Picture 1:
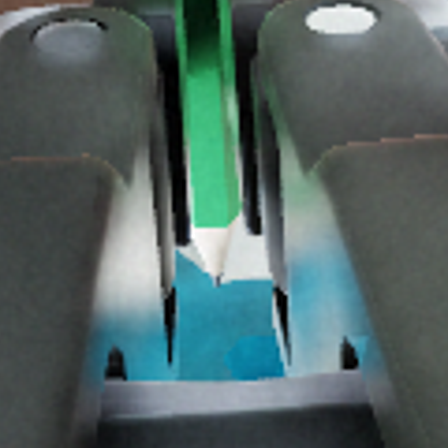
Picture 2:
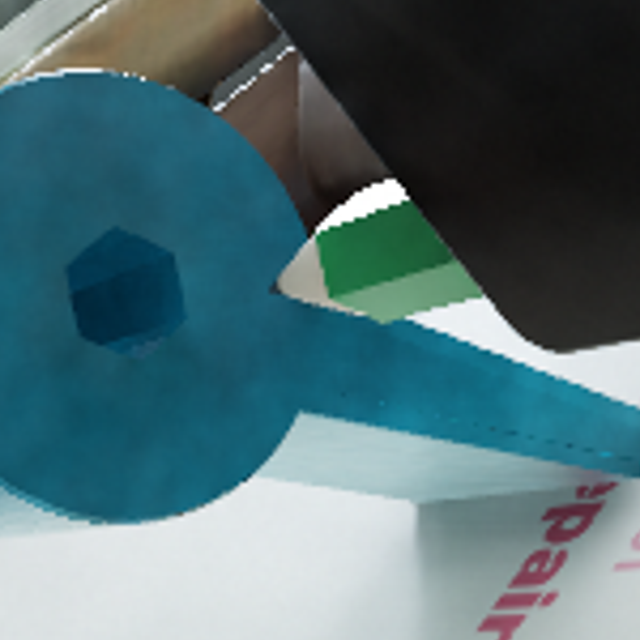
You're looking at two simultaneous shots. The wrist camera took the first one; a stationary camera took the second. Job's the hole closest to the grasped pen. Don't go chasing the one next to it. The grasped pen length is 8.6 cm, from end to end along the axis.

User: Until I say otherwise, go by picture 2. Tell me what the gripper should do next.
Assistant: Shift the grasped pen 2.9 mm up in the image and 6.0 mm towards the camera. Then guide it straight in.
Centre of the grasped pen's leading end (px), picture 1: (217, 286)
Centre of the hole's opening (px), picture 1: (259, 359)
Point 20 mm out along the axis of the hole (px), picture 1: (250, 222)
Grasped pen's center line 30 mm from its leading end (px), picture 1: (202, 73)
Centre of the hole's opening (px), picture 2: (127, 293)
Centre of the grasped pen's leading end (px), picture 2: (271, 289)
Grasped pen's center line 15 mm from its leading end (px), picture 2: (403, 247)
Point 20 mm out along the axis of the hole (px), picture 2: (284, 234)
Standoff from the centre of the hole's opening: 7.1 mm
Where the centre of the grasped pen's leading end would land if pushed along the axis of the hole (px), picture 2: (218, 307)
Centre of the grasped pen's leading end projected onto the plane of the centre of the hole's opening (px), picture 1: (220, 332)
